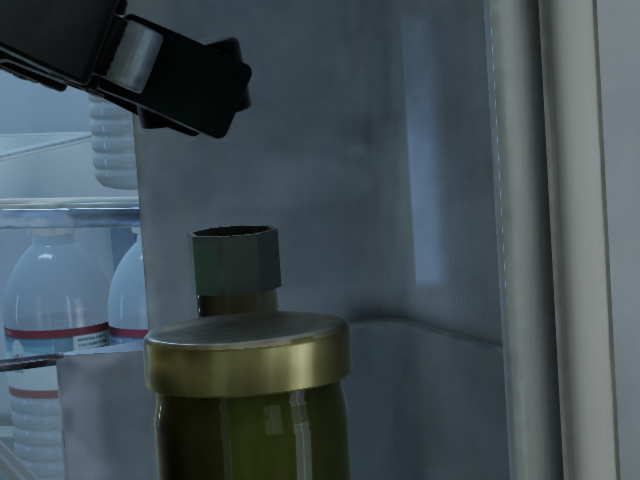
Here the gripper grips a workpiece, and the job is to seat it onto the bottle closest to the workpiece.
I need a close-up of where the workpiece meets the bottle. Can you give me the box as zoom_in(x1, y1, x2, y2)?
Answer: zoom_in(70, 50, 330, 310)
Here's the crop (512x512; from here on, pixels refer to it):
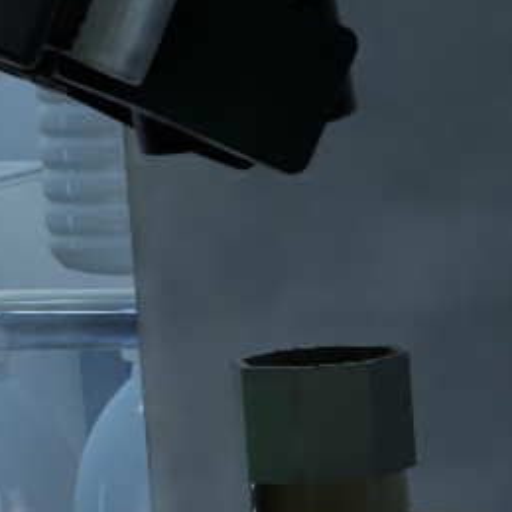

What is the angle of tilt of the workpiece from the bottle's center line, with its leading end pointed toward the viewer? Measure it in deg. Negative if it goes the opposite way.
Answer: -1

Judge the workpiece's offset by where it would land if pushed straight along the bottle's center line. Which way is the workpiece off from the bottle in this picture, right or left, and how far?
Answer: Left, 7.7 mm

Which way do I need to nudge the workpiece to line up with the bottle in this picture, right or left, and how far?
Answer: Right, 7.7 mm

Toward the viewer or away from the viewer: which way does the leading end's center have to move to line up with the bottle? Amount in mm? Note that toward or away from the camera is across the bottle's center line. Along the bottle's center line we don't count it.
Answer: Can't tell exactly from this view: probably between 3.0 mm toward and 8.0 mm away. A closer look or another angle would help.

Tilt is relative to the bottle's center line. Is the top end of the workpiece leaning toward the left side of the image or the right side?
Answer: Left side

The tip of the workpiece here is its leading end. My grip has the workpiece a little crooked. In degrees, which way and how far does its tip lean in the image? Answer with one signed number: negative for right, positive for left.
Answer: -7°
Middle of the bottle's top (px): [318, 355]
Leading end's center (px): [249, 133]
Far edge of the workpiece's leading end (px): [249, 124]
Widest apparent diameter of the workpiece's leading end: 221 px
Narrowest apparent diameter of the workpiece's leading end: 19 px
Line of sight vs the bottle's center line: 84°
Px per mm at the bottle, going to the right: 7.1
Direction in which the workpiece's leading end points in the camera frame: [0.18, 0.97, 0.14]

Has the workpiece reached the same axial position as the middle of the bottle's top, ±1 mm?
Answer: No
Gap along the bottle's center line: 31.9 mm
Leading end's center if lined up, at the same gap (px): [304, 129]
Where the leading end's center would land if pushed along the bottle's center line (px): [264, 360]
